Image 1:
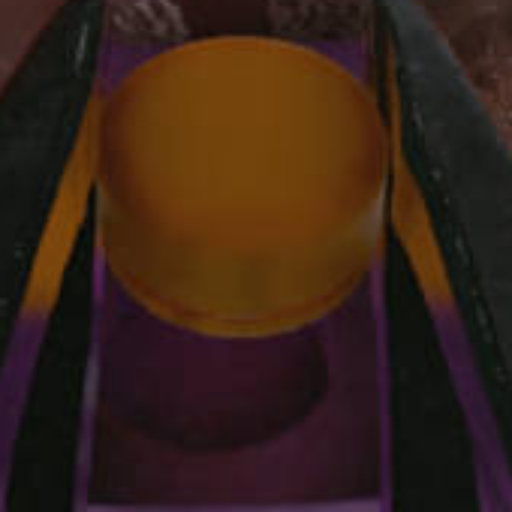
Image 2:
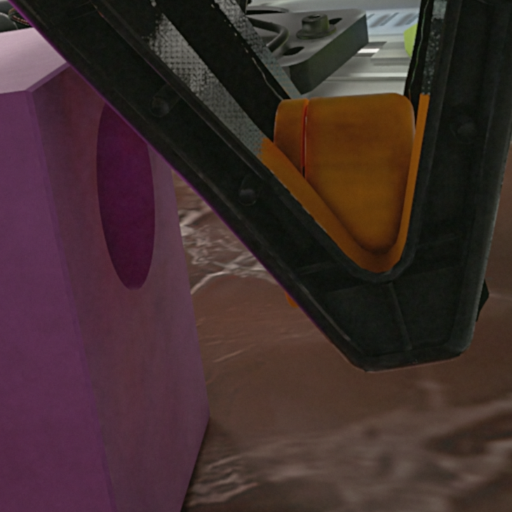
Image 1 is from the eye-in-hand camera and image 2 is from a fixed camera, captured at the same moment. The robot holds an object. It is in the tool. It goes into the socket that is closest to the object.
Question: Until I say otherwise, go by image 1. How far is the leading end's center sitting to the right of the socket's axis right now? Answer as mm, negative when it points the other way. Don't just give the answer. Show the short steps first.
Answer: Leading end at [239, 225], socket at [211, 344]
Gap along the axis ≈ 24.7 mm
Pushed straight in, it lands at [237, 323]
Its miss has a component of 26.1 px to the right
Scale that way ≈ 7.85 px/mm
Offset = 26.1 / 7.85 = 3.3 mm
=> +3.3

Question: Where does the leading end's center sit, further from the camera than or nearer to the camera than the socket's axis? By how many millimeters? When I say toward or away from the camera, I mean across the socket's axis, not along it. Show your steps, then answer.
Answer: Image 1: leading end at [239, 225], socket at [211, 344]
Image 2: leading end at [287, 204], socket at [128, 191]
Let g be the gap along the axis, d the offset away from image 1's camera, and s the offset to the right in image 1
s ≈ 3.3 mm
In image 1 it looks 14.0 mm out along the axis: 0.45 g + 0.89 d - 0.03 s = 14.0
In image 2 it looks 23.1 mm out along the axis: 0.96 g + 0.07 d - 0.27 s = 23.1
Solving: g = 24.7 mm, d = 3.3 mm
=> 3.3 mm further

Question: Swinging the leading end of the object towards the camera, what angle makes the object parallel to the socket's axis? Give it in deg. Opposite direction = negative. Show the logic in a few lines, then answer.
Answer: Leading end at [239, 225]
10 mm back along its center line: [241, 172]
If it were straight, that would be at [240, 174]
The difference has a component of 1.9 px further from the camera
At about 7.27 px/mm, that's 1.9 / 7.27 = 0.3 mm
Its rear end leans asin(0.3 / 10) = 2° that way, so its leading end points nearer to the camera
=> -2
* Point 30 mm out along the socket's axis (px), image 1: [208, 223]
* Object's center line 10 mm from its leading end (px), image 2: [358, 200]
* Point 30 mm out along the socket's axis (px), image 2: [323, 172]
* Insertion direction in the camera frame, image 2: [-0.94, 0.07, 0.34]
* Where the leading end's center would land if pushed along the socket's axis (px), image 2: [126, 217]

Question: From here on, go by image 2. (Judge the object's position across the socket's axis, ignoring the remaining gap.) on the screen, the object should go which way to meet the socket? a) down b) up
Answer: b

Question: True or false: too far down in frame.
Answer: True
